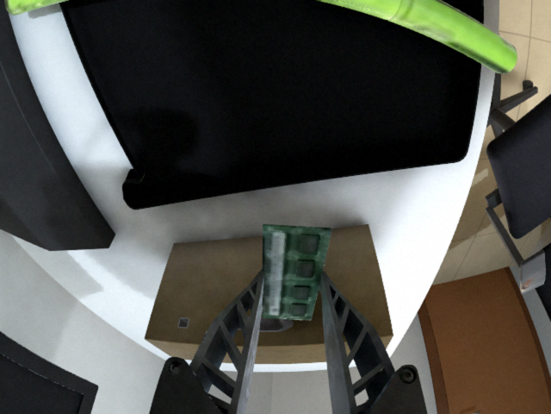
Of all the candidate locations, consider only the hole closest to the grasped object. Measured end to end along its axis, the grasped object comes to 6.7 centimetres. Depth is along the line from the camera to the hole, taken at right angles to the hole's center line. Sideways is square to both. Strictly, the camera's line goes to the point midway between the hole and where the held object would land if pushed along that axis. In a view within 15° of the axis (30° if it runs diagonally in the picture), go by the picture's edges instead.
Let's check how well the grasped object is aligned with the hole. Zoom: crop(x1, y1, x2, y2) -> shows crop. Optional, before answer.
crop(180, 140, 390, 350)
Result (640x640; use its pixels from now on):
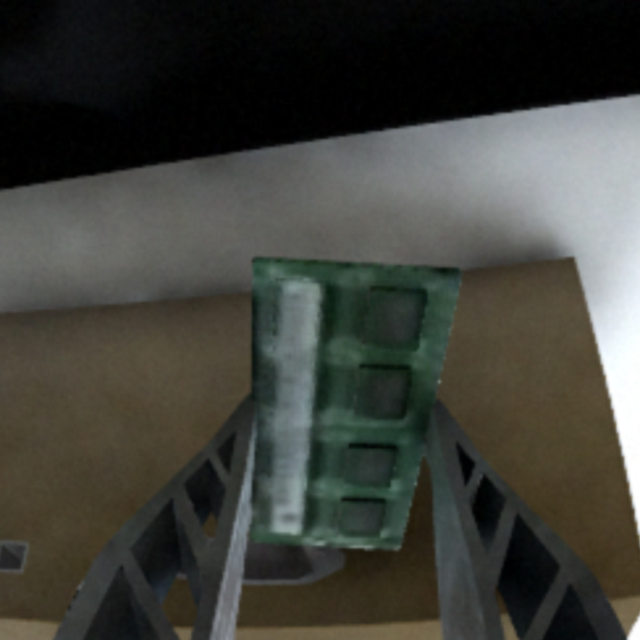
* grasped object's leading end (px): (324, 545)
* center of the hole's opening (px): (245, 560)
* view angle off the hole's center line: 26°
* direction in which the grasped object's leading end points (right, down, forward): [-0.04, 0.84, 0.54]
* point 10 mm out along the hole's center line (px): (233, 541)
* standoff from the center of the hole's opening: 14 mm
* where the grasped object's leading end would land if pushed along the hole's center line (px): (335, 572)

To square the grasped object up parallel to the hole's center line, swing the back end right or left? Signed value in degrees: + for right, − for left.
-16

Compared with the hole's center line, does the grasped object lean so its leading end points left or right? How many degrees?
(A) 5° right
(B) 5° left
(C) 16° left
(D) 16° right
C

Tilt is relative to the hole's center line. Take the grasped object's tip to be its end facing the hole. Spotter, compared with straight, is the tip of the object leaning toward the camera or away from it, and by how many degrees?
Toward the camera, 3°

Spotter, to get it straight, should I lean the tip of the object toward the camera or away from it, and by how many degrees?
Away from the camera, 3°

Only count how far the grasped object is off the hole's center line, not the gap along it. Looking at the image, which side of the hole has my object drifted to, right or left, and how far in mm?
Right, 15 mm

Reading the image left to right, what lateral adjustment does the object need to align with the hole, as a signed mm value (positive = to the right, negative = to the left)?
-15 mm

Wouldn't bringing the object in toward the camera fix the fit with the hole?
No
